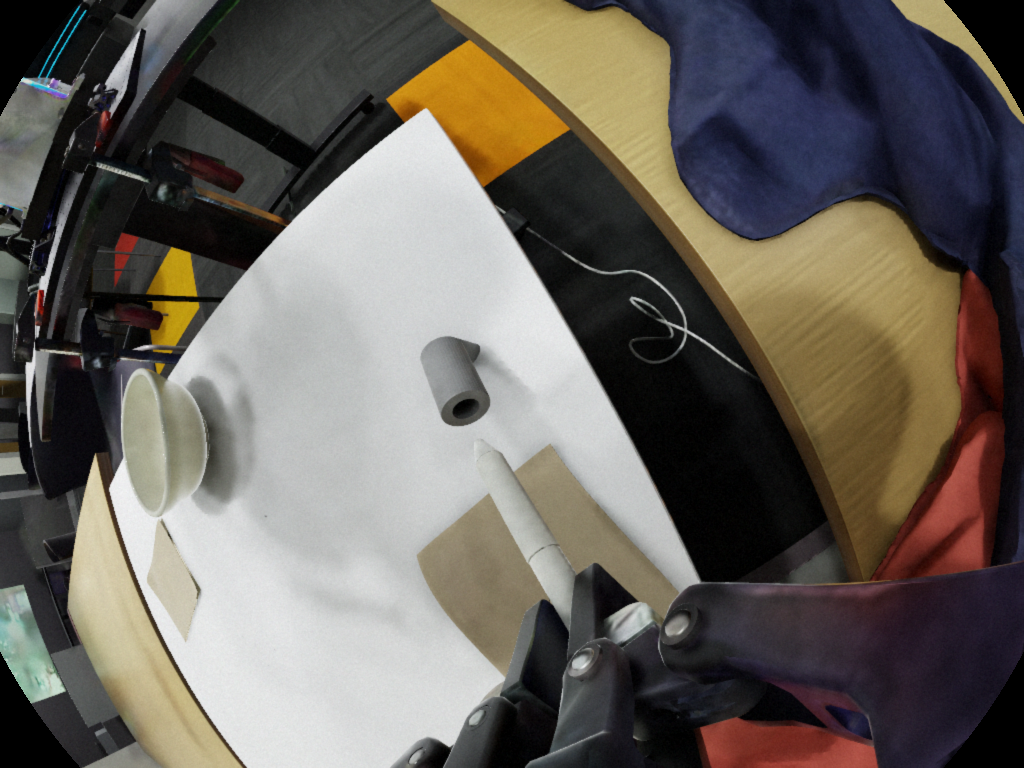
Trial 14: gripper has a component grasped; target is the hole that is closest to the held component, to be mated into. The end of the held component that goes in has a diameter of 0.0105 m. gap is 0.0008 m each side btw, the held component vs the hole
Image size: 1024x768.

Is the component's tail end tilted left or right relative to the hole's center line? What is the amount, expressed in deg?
Right, 4°

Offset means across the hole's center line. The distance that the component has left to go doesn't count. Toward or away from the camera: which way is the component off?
Toward the camera

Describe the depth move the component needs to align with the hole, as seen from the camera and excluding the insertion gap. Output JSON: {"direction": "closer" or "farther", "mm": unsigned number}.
{"direction": "farther", "mm": 8.7}

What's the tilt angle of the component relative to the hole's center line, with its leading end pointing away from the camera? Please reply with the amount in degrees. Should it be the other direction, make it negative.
9

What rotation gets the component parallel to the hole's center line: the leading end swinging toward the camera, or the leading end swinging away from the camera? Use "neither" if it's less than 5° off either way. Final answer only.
Toward
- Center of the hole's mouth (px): (466, 409)
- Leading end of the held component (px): (478, 441)
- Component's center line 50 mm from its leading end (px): (541, 549)
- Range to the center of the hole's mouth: 16.8 cm
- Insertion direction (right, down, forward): [-0.39, -0.68, 0.63]
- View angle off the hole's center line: 51°
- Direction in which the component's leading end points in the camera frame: [-0.42, -0.54, 0.73]
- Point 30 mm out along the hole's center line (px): (491, 465)

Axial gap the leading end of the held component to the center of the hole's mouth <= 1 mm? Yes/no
No
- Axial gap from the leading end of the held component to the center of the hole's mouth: 23.1 mm
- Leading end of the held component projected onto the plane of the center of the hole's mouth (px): (459, 397)
